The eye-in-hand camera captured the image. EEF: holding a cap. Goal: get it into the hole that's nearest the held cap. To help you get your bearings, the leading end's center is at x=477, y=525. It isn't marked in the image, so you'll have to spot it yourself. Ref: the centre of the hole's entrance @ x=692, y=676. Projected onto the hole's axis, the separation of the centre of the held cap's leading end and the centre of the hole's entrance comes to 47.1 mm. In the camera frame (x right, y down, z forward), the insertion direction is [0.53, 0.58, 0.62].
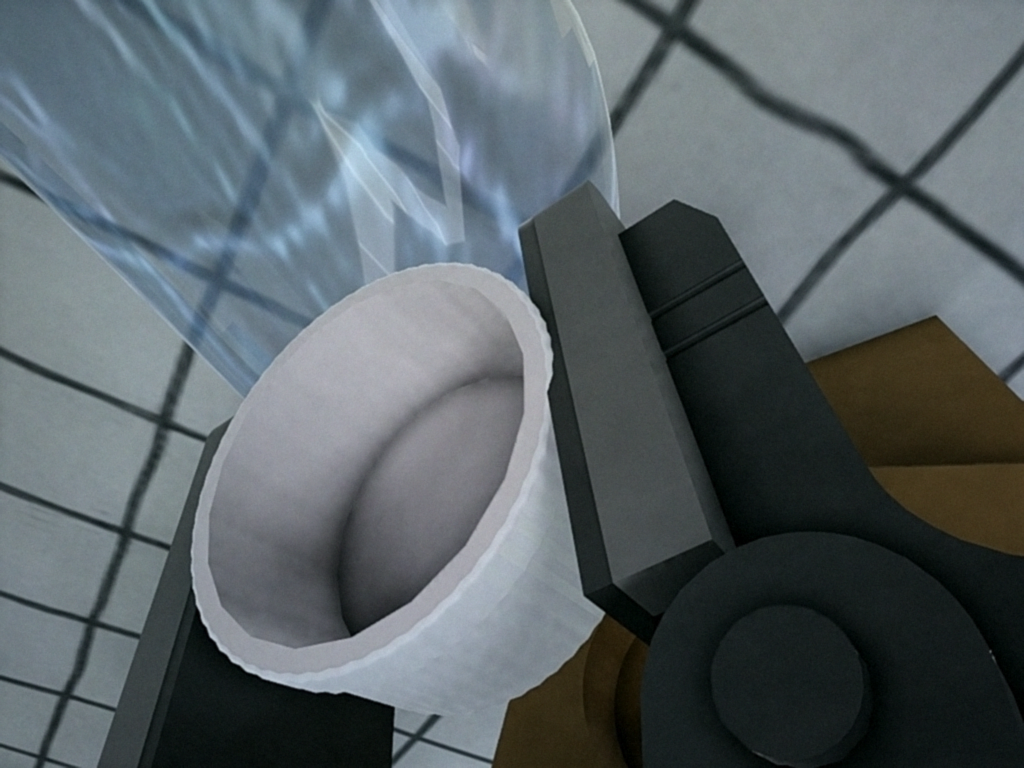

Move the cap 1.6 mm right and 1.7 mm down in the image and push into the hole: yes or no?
No. That move goes the wrong way. Tilt the cap's tail end 6 degrees up in the image, pivoting on its leading end. Shift the cap 1.6 mm right and 1.7 mm up in the image. Then guide it straight in.
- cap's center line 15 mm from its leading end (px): x=366, y=450
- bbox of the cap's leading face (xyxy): [340, 373, 644, 718]
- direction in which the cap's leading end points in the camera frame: [0.51, 0.50, 0.70]
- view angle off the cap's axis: 41 degrees
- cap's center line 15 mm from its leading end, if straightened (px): x=364, y=433
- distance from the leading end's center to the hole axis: 2.4 mm
